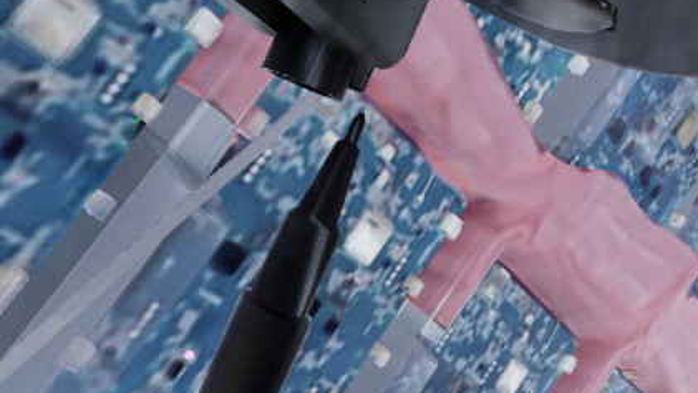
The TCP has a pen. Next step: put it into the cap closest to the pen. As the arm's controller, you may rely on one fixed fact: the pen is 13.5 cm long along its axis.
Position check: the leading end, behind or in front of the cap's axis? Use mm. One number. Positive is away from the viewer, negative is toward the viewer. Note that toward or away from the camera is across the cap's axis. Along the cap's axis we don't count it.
1.1

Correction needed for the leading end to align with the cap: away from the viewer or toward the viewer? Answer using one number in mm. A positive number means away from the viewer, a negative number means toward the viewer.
-1.1
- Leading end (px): (363, 112)
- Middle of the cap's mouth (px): (301, 84)
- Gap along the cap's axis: 0.2 mm
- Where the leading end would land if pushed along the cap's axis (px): (363, 111)
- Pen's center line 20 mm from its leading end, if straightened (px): (299, 258)
